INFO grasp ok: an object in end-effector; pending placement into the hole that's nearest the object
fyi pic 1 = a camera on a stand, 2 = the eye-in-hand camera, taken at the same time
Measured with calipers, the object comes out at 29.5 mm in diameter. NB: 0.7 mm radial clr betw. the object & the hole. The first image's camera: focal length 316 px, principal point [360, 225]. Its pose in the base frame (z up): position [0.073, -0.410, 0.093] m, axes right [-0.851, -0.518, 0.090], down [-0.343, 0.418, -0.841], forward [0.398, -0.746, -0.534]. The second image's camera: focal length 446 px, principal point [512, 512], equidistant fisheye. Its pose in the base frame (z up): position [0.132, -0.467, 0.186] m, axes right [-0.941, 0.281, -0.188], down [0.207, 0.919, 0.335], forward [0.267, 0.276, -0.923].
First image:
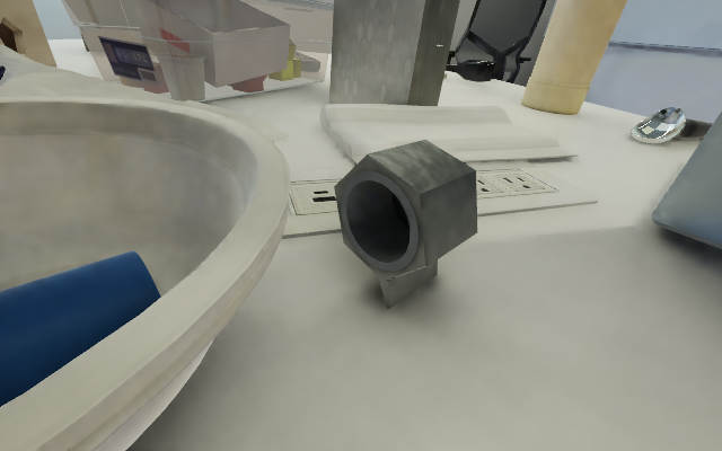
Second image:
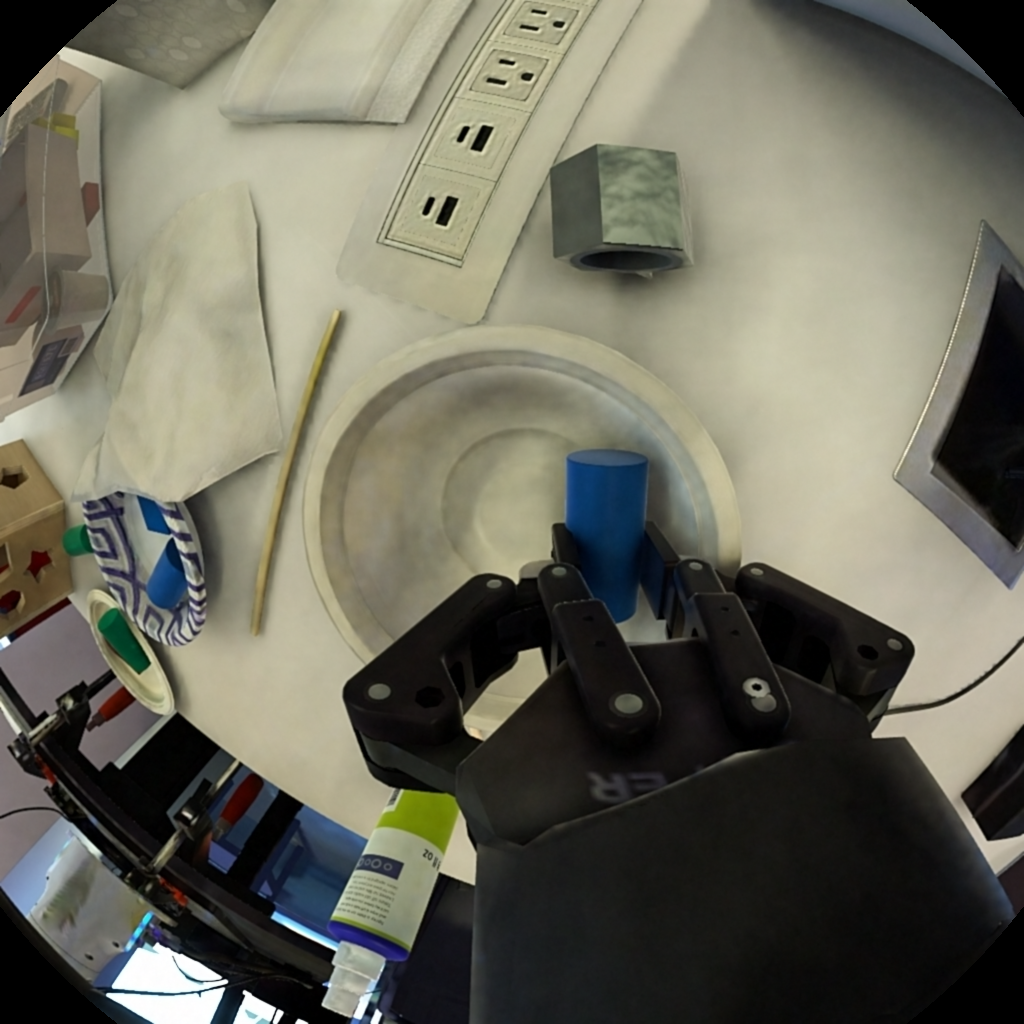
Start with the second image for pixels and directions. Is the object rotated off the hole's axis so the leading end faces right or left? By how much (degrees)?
0 degrees
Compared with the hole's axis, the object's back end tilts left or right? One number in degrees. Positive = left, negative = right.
0
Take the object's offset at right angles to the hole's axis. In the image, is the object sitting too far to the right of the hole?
No
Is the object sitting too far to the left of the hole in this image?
Yes
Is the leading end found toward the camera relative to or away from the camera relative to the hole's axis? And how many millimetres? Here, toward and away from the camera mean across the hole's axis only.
away, 2.0 mm
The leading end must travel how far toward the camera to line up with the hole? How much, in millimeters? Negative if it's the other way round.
2.0
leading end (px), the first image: [158, 306]
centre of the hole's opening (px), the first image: [375, 222]
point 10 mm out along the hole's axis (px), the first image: [354, 231]
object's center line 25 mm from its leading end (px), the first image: [11, 368]
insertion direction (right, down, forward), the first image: [0.72, -0.32, 0.62]
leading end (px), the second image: [607, 456]
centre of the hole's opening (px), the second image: [626, 261]
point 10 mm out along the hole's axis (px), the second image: [627, 289]
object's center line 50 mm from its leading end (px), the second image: [602, 583]
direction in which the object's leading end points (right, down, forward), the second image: [-0.03, -0.95, -0.33]
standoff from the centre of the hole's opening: 67.8 mm
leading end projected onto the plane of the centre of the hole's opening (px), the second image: [606, 262]
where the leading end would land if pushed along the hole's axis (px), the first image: [361, 220]
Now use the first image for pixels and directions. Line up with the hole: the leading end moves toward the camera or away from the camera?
toward
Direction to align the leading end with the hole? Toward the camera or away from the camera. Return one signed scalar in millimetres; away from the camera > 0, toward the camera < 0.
-6.4
